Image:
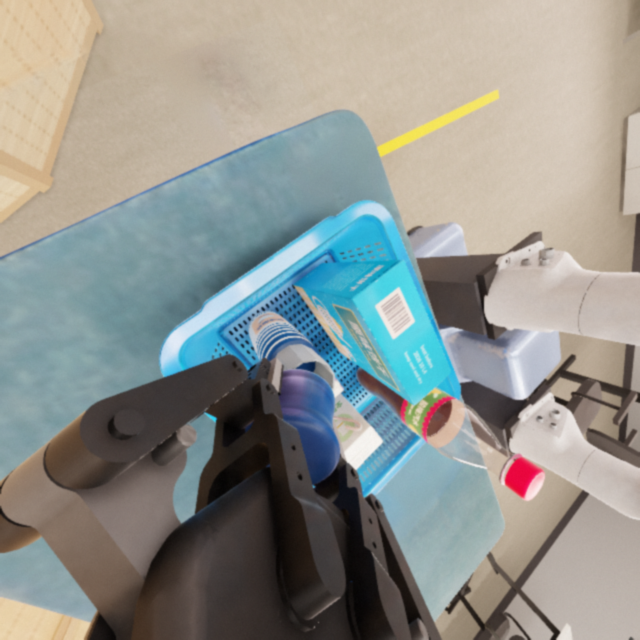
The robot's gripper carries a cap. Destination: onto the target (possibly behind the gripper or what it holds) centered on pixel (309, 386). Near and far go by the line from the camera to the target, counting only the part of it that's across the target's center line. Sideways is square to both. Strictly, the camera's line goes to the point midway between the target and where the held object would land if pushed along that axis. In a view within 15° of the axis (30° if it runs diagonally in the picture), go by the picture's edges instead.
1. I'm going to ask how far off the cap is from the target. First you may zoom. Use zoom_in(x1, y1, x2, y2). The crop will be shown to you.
zoom_in(240, 310, 380, 450)
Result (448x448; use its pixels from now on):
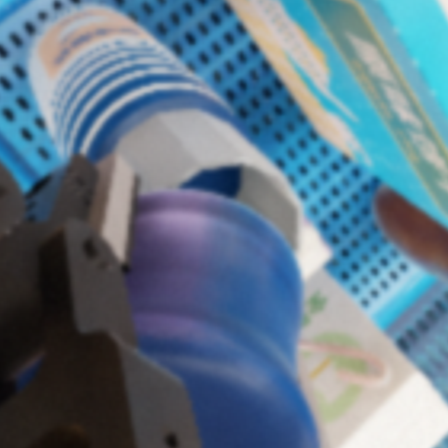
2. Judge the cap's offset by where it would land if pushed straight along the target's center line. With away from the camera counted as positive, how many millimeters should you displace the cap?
6.2 mm
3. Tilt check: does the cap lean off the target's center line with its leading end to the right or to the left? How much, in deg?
Right, 26 deg
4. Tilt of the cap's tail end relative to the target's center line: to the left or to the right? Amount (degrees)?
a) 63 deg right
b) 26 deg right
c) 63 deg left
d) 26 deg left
d
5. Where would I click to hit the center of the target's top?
[222, 244]
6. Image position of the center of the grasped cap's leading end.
[184, 290]
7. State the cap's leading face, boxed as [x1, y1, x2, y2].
[65, 189, 303, 380]
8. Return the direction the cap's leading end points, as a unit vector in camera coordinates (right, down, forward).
[0.03, -0.37, 0.93]
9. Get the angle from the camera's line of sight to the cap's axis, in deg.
42 deg
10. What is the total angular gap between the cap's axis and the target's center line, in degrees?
26 deg
